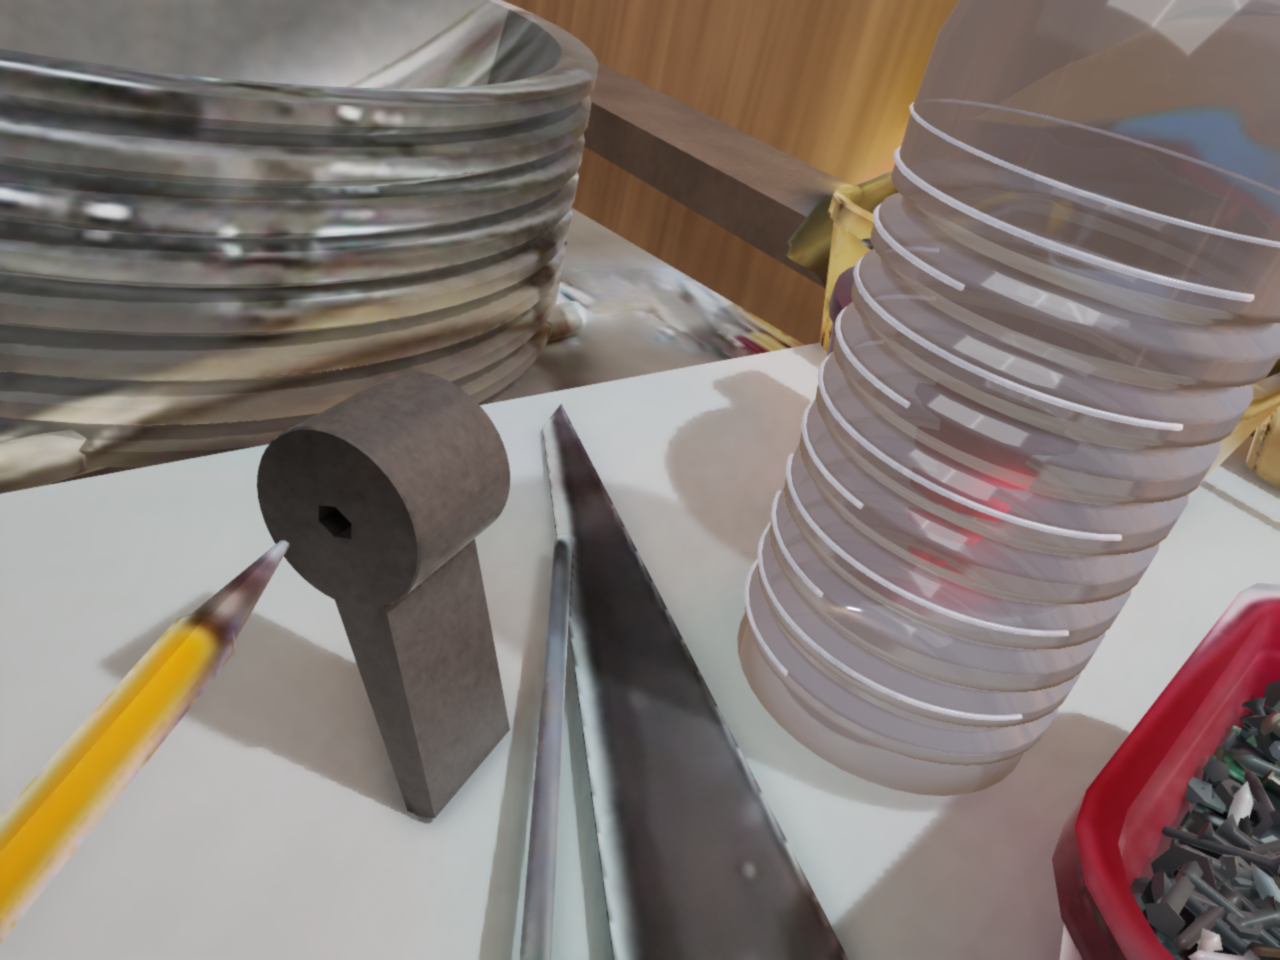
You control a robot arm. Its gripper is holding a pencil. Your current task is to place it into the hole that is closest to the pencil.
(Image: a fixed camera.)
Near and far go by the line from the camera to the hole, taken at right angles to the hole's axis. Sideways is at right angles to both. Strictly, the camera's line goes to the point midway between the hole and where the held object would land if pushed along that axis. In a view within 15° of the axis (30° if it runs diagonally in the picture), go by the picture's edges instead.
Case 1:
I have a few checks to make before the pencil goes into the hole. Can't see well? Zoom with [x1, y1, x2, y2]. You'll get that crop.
[110, 440, 380, 710]
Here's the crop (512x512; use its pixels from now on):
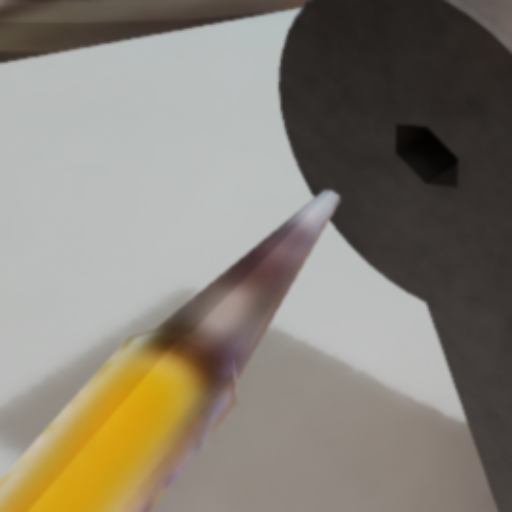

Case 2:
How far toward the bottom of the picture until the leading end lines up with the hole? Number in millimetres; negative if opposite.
1.9

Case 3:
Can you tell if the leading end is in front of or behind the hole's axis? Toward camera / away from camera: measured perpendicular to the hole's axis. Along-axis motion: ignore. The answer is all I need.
Behind

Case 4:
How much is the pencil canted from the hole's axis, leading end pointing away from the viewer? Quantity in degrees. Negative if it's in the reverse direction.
1

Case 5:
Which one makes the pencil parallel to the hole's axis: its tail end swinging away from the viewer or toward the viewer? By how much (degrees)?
1 deg away

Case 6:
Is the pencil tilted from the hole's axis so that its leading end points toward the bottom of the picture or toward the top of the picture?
Up

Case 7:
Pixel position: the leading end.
[331, 195]

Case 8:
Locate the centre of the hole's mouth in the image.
[426, 155]

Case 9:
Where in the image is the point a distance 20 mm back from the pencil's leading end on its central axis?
[210, 337]

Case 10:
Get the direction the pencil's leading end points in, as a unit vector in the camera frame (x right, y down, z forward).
[0.26, -0.59, 0.76]

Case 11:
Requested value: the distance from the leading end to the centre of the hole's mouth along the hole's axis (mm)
10.7

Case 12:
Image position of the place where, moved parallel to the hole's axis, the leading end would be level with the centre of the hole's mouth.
[406, 147]
